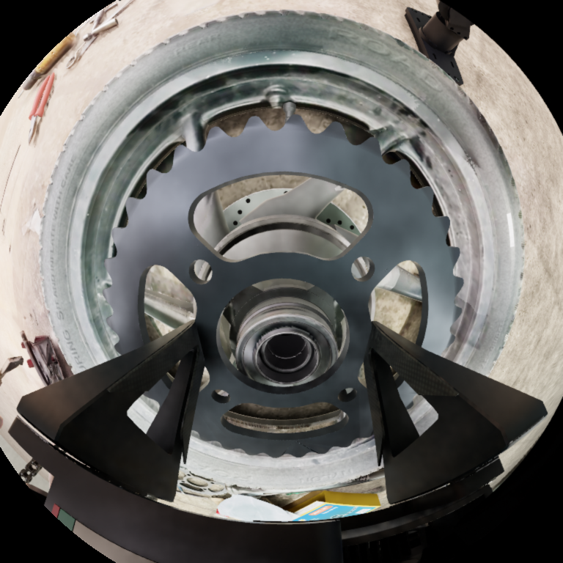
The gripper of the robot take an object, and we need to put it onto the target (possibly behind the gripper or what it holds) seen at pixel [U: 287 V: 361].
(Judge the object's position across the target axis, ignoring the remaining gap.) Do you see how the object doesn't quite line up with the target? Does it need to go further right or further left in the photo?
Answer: It needs to go further right.
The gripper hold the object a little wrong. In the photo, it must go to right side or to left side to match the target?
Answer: Right side
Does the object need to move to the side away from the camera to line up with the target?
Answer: Yes
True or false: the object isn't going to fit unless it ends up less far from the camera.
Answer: False
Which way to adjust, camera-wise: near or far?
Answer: Far.
